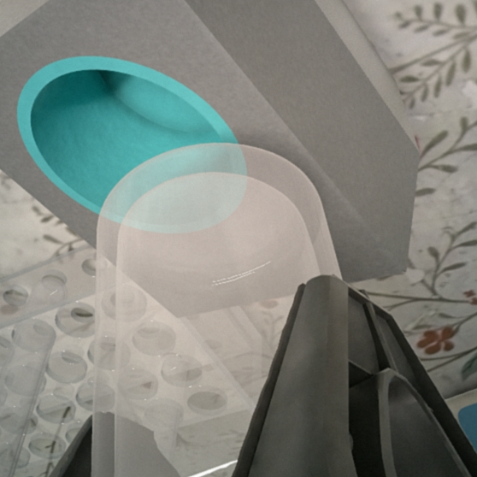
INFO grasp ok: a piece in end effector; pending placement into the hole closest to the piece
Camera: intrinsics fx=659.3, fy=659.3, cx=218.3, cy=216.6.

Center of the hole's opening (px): (130, 156)
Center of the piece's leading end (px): (209, 212)
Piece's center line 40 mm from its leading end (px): (232, 406)
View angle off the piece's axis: 49°
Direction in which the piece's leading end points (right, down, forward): [-0.10, -0.76, 0.64]
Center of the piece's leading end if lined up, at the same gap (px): (111, 194)
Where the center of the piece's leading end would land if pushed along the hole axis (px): (223, 172)

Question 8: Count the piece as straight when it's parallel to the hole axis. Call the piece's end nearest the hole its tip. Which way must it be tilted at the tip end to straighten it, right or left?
right

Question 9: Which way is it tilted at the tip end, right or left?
left

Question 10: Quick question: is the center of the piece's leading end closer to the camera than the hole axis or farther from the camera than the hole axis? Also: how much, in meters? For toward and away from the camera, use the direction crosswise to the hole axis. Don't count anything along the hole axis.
Closer, 0.0072 m

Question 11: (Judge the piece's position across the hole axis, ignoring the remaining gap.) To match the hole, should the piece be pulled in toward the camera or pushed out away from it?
Pushed out

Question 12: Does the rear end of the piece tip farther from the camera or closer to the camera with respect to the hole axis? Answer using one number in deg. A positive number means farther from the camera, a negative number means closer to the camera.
-8
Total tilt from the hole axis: 21°
